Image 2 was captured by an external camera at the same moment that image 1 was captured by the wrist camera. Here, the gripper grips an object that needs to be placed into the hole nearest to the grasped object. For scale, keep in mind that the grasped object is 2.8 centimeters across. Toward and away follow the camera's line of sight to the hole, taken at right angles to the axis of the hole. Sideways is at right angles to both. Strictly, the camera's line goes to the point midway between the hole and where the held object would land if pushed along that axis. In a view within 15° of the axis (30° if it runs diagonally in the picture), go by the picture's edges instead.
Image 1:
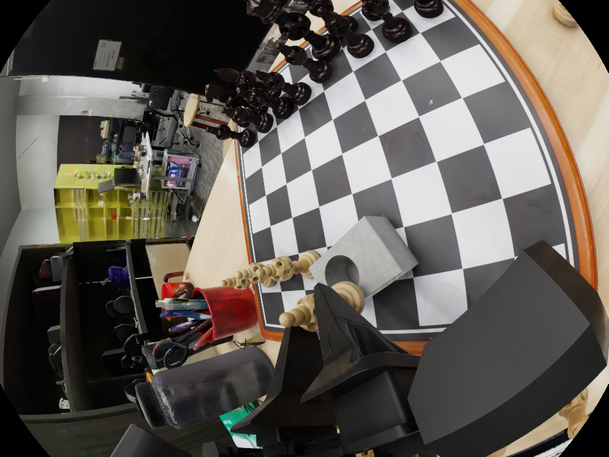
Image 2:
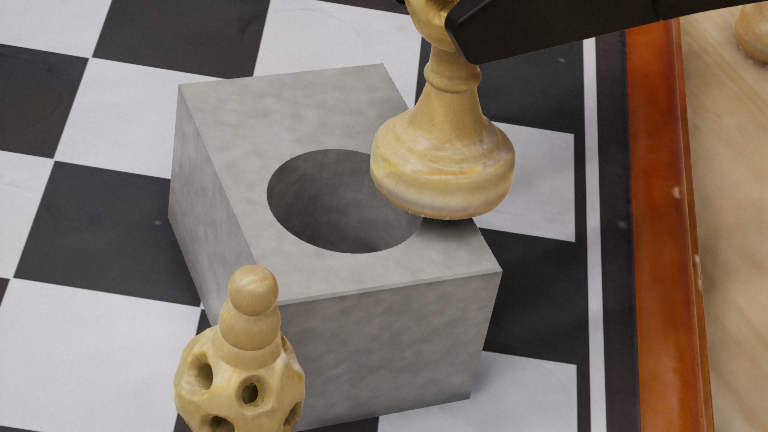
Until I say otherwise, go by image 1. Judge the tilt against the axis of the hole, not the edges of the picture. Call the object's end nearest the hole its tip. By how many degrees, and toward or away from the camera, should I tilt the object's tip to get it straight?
8 degrees, toward the camera.
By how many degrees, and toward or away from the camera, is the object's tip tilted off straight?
8 degrees, away from the camera.
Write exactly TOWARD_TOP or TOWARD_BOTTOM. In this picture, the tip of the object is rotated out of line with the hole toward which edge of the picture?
TOWARD_BOTTOM
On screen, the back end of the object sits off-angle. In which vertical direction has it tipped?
Up
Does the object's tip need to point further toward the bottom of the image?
No
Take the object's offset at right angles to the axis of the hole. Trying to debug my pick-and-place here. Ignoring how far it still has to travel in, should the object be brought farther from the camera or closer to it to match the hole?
Farther
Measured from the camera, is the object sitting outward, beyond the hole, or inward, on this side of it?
Inward
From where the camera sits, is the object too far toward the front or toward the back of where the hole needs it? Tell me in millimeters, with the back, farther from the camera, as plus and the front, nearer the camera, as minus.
-1 mm
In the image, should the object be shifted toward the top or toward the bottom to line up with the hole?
Toward the top
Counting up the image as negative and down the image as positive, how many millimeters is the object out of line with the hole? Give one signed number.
+18 mm
